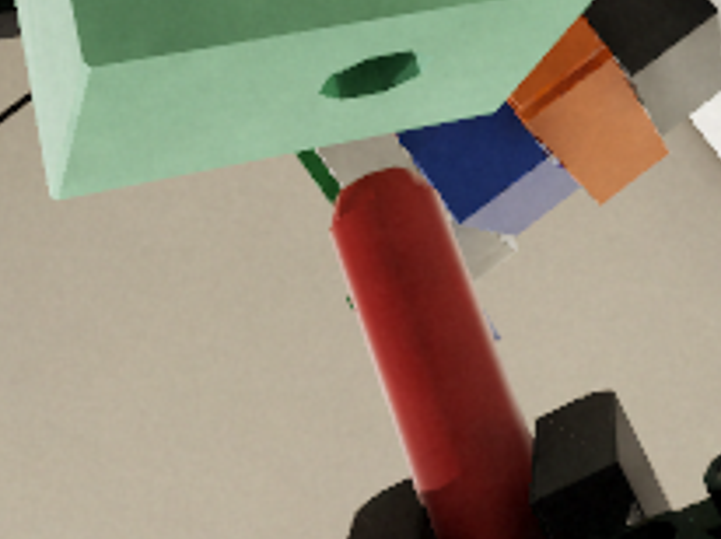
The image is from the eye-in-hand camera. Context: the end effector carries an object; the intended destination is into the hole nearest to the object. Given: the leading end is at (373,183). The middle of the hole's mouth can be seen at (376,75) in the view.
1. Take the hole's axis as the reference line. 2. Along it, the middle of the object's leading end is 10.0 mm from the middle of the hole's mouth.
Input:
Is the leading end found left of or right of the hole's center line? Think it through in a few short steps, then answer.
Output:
Leading end at (373,183), hole at (376,75)
Gap along the axis ≈ 10.0 mm
Pushed straight in, it lands at (345,84)
Its miss has a component of 31.6 px left
Scale that way ≈ 10.33 px/mm
Offset = 31.6 / 10.33 = 3.1 mm
Final answer: Left
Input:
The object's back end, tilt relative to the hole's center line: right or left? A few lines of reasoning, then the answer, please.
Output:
Leading end at (373,183)
30 mm back along its center line: (490,508)
If it were straight, that would be at (466,519)
The difference has a component of 26.7 px right
At about 11.86 px/mm, that's 26.7 / 11.86 = 2.3 mm
Its back end leans asin(2.3 / 30) = 4° that way, so its leading end points left
Final answer: Right
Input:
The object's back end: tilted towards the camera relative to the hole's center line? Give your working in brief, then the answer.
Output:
If it were straight, the object would be seen about 76° from end-on
It's seen about 72° from end-on
Its back end leans 76 - 72 = 4° towards the camera, so its leading end points away from the camera
Final answer: Yes
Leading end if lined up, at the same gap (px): (404,174)
